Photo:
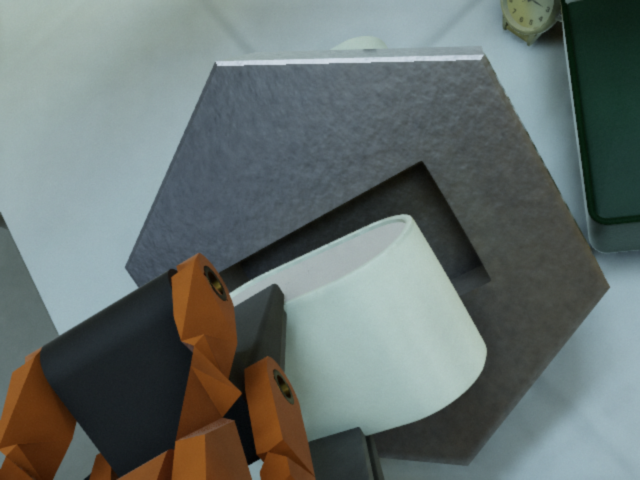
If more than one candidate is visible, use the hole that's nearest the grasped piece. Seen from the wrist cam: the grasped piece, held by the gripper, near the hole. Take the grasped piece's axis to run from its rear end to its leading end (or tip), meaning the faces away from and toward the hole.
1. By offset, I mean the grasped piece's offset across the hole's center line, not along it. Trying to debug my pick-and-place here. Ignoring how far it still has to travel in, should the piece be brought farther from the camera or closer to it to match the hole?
Closer

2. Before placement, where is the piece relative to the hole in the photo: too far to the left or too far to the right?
It's too far to the right.

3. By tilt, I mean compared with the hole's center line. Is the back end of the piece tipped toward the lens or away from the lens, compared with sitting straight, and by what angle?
Away from the lens, 8°

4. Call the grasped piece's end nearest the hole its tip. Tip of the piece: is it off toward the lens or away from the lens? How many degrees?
Toward the lens, 8°

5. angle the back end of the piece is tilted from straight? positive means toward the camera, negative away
-8°

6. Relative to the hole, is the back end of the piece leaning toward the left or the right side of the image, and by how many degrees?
Toward the left side, 5 degrees
